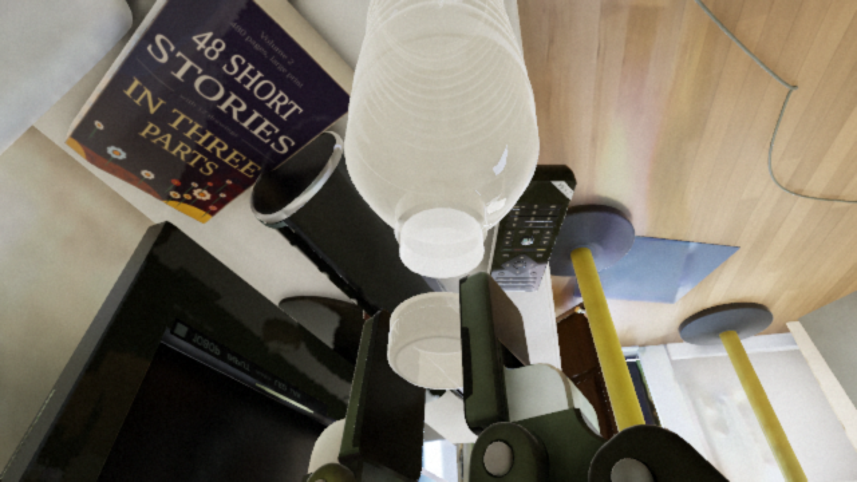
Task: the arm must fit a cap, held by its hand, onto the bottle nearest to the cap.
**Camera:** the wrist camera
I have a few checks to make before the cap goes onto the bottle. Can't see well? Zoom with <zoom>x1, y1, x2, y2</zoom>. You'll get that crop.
<zoom>340, 240, 550, 450</zoom>
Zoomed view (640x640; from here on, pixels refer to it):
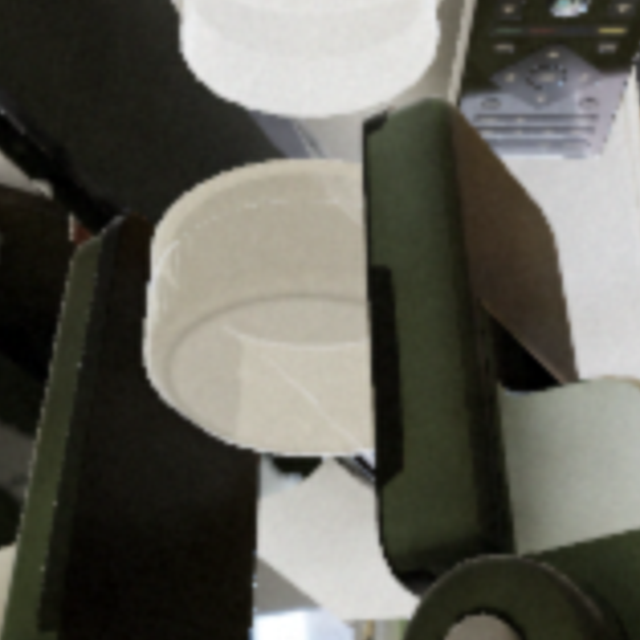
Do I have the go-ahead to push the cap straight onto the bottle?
No. Swing the cap's back end 9° away from the camera, pivoting on its leading end. Move the cap 14.2 mm towards the camera. Then slide it straight on.
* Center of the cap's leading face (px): [310, 263]
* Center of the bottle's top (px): [308, 46]
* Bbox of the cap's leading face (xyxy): [152, 157, 469, 351]
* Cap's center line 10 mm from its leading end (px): [309, 364]
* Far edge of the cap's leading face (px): [311, 352]
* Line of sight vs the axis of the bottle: 53°
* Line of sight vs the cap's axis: 53°
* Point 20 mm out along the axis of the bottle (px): [311, 259]
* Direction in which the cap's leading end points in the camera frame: [0.04, -0.66, 0.75]
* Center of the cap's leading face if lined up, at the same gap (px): [310, 178]
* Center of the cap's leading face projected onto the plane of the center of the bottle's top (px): [309, 137]
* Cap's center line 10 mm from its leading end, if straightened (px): [312, 373]
